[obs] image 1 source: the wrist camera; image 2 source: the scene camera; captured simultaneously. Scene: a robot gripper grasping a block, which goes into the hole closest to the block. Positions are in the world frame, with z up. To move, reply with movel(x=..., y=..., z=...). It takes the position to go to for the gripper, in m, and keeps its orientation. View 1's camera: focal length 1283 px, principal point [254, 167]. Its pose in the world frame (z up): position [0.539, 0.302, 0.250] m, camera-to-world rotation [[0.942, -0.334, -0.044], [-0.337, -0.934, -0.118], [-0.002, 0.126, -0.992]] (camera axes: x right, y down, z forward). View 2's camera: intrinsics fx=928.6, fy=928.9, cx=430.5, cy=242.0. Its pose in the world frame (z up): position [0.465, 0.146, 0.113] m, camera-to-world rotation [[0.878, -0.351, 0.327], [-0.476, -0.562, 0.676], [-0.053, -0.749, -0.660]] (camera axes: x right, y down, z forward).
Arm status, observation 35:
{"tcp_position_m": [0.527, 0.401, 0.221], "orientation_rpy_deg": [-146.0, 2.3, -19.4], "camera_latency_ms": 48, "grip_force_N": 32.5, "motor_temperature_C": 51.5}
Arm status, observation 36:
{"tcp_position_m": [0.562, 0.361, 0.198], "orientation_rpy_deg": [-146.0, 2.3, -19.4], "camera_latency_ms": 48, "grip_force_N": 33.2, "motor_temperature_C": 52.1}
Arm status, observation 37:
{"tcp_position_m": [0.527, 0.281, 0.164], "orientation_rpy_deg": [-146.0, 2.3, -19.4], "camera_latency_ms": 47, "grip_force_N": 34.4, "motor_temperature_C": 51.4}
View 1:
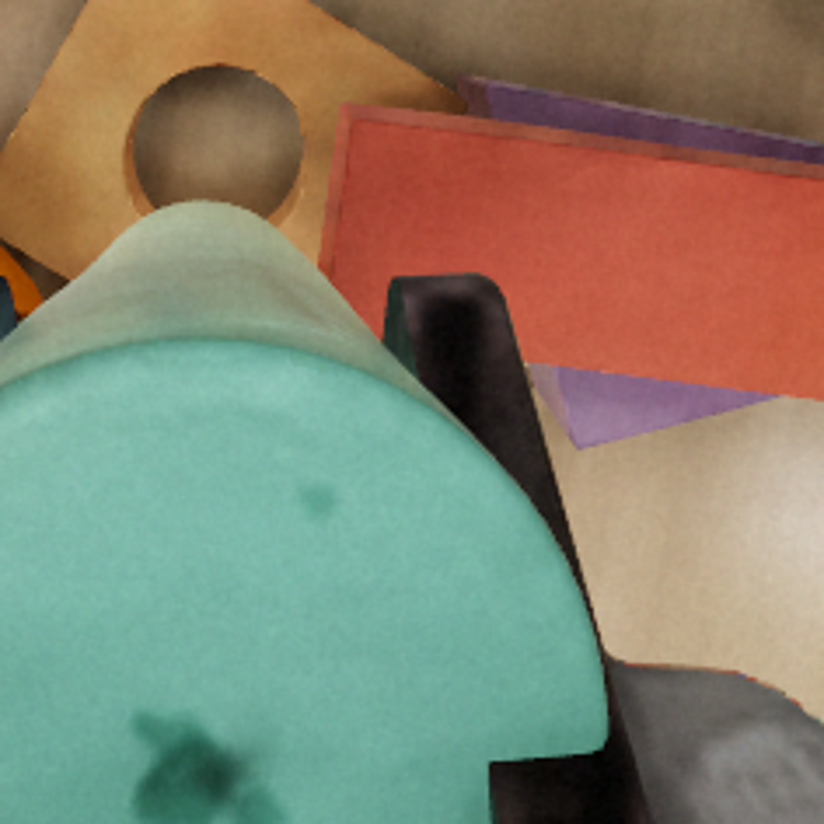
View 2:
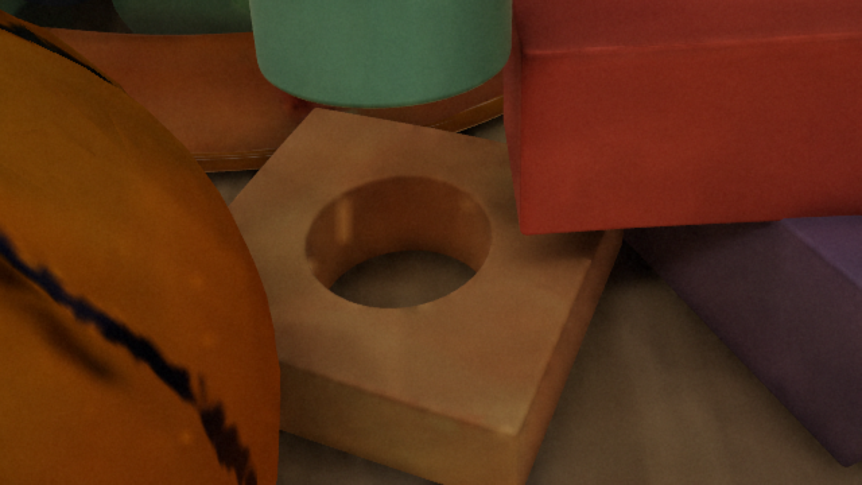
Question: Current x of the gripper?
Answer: 0.527
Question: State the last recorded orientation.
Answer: [-146.0, 2.3, -19.4]
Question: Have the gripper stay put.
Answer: movel(x=0.527, y=0.281, z=0.164)
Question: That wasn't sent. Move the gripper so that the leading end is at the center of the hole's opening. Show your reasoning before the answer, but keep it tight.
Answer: Now at [0.527, 0.281, 0.164]
Move by [0.007, 0.018, -0.052]
x: 0.527 + 0.007 = 0.534
y: 0.281 + 0.018 = 0.299
z: 0.164 - 0.052 = 0.112
=> movel(x=0.534, y=0.299, z=0.112)
